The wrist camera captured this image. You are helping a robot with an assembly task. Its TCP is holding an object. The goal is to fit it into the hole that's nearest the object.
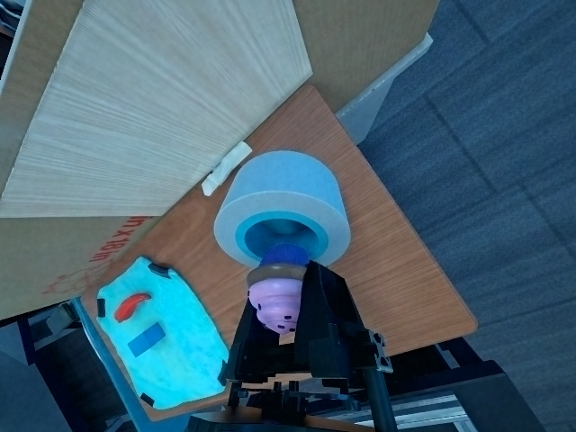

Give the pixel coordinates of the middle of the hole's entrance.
(281, 244)

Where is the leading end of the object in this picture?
(287, 254)

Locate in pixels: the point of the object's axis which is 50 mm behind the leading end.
(282, 333)

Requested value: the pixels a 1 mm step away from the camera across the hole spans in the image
0.8

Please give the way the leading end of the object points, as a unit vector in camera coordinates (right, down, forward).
[0.04, -0.70, 0.71]

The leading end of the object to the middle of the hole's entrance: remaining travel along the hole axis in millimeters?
1.6 mm

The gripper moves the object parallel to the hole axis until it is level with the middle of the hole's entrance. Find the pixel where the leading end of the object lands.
(287, 252)

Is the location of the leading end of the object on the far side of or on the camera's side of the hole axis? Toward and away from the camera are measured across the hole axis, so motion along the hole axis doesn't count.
Far side

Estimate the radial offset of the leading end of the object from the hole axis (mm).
11.2 mm
